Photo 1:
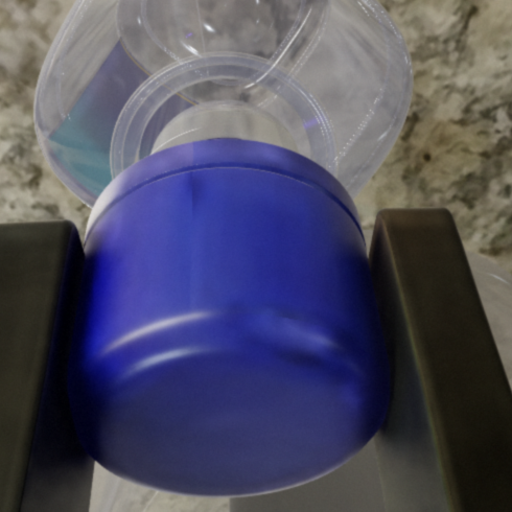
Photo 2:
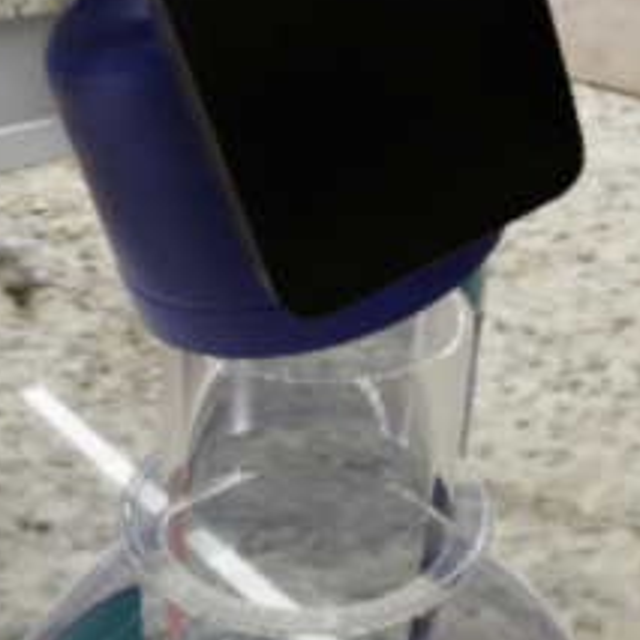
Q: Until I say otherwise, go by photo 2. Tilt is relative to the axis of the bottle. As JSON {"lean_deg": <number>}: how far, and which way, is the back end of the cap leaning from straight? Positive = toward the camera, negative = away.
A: {"lean_deg": 7}
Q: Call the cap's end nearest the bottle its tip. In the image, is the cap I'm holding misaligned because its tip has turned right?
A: Yes
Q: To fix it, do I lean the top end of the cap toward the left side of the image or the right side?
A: Right side
